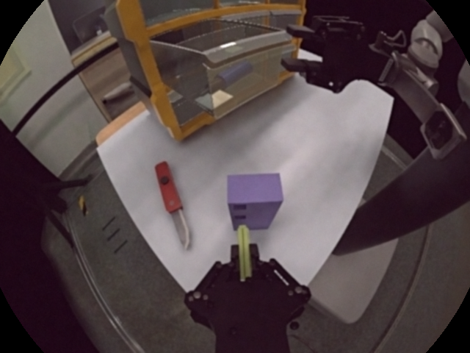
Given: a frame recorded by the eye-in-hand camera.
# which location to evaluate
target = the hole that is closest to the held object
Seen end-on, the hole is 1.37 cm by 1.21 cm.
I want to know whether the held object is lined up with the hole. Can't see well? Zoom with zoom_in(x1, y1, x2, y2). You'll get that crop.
zoom_in(180, 190, 280, 290)
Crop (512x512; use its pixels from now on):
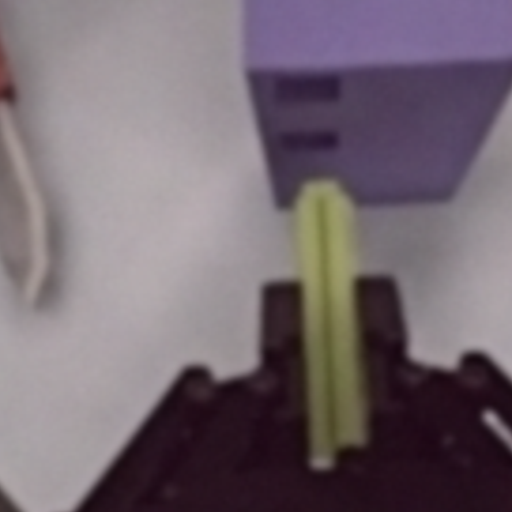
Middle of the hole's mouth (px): (308, 141)
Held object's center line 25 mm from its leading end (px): (329, 307)
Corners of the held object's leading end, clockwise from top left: (301, 182), (337, 179), (343, 189), (309, 192)
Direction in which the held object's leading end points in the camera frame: [-0.04, -0.88, 0.48]
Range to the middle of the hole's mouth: 19.2 cm
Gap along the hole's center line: 10.0 mm
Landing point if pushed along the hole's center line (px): (321, 139)
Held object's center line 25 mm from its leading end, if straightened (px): (327, 307)

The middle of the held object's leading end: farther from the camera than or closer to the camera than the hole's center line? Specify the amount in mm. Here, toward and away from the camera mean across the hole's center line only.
Unclear from this view: somewhere between 3.0 mm closer and 9.0 mm farther. A closer look or another angle would help.

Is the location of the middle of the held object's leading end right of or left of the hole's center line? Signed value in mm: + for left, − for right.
-2.6

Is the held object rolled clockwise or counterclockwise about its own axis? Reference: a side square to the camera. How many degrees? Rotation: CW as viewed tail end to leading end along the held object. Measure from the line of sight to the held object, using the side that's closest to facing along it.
Hard to tell from this view: probably between 17 deg clockwise and 13 deg counterclockwise. A closer look or another angle would help.

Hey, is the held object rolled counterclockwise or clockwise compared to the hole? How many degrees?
Unclear from this view: somewhere between 7 deg clockwise and 24 deg counterclockwise. A closer look or another angle would help.

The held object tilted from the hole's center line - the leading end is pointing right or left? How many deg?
1 deg left

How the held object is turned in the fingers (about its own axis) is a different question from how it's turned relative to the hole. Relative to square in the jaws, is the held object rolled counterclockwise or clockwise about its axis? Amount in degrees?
Hard to tell from this view: somewhere between 6 deg clockwise and 25 deg counterclockwise. I'd look again from closer, or from another side.
